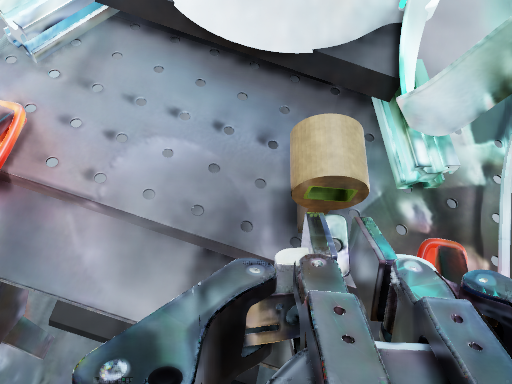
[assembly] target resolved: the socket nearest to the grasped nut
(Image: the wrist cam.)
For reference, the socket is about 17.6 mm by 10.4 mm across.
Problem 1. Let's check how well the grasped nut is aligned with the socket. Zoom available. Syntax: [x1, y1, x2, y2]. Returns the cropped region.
[270, 160, 370, 260]
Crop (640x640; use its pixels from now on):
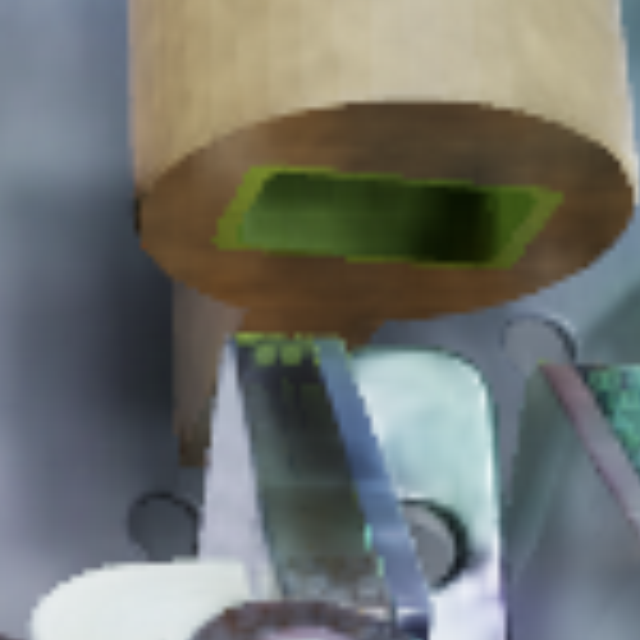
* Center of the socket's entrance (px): (383, 219)
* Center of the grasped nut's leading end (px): (392, 355)
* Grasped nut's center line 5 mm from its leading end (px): (396, 431)
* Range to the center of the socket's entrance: 18.2 cm
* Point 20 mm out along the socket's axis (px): (402, 513)
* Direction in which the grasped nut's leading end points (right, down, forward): [0.00, -0.93, 0.37]
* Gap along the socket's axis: 9 mm
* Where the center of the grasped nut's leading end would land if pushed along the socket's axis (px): (384, 235)
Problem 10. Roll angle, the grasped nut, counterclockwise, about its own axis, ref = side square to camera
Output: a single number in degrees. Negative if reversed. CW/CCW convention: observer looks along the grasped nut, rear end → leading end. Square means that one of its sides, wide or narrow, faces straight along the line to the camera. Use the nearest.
-5
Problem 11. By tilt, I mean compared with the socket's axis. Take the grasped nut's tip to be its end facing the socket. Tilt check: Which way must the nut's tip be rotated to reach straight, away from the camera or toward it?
The tip must be rotated 6° away from the camera.
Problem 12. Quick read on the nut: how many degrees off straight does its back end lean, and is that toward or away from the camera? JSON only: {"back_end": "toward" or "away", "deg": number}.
{"back_end": "away", "deg": 6}
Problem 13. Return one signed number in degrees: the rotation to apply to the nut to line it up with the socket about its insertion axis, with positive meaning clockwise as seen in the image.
14
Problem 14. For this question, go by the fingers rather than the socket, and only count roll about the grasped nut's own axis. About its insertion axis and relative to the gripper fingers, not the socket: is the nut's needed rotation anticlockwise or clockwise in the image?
clockwise
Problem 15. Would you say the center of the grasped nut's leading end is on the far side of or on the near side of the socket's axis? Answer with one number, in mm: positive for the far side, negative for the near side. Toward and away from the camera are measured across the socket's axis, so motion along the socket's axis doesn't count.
2
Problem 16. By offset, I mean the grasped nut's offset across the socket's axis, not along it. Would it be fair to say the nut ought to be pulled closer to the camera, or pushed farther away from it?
pulled
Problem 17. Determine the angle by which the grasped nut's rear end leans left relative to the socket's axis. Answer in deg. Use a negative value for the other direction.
0
